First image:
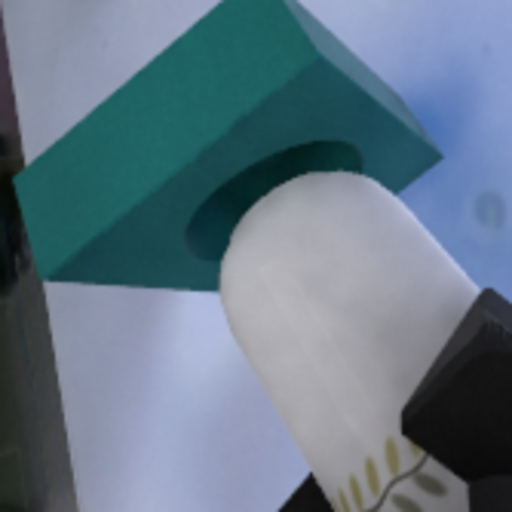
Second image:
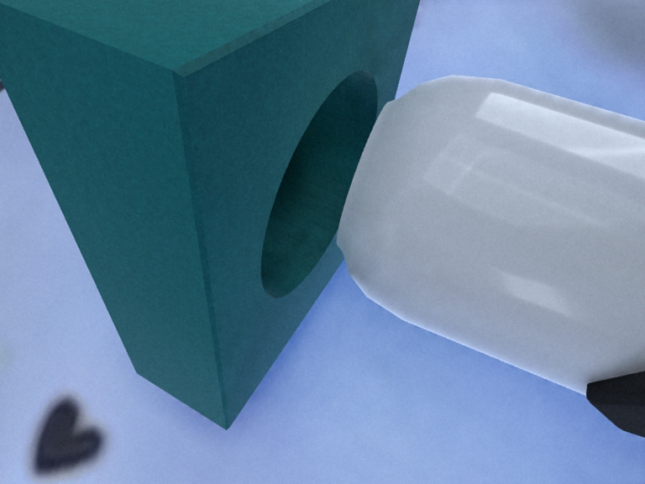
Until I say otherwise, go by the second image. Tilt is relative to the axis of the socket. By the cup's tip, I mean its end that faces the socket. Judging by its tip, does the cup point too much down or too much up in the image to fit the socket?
down
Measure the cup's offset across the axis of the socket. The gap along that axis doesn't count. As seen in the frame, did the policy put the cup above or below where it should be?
Above
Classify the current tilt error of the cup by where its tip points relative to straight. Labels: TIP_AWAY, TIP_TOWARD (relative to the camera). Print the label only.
TIP_TOWARD
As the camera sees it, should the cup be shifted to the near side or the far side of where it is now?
the far side
